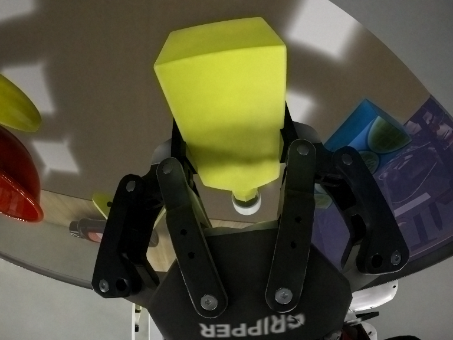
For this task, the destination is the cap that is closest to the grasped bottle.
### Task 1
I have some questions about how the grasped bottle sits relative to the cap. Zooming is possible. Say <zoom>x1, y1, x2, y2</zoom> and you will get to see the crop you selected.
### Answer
<zoom>190, 120, 320, 250</zoom>
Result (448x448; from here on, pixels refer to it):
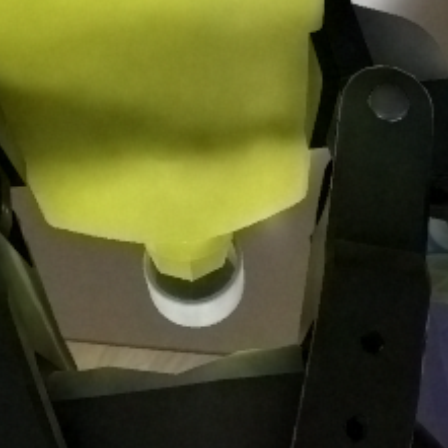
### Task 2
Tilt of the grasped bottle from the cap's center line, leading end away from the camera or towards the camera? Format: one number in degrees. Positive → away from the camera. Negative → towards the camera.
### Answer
0
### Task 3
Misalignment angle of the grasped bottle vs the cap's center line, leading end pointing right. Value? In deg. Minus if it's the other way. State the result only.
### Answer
-1
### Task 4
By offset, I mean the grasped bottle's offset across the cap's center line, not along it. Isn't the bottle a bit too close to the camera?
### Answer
Yes
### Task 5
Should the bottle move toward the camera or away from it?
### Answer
away
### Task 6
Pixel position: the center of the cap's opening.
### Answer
[192, 260]
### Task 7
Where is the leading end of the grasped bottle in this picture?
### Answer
[188, 242]
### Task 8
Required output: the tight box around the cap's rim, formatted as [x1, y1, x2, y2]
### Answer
[150, 223, 236, 300]
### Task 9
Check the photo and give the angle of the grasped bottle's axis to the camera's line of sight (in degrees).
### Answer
30°
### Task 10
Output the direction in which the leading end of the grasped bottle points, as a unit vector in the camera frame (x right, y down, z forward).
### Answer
[0.15, 0.57, 0.81]
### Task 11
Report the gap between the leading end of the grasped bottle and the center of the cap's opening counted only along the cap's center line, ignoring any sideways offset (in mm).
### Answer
13 mm
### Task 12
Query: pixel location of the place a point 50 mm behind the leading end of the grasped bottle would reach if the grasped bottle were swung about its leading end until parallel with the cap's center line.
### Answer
[164, 114]
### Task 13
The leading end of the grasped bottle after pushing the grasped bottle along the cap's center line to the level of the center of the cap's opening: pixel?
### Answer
[193, 265]
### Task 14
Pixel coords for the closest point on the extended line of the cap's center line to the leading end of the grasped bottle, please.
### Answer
[188, 236]
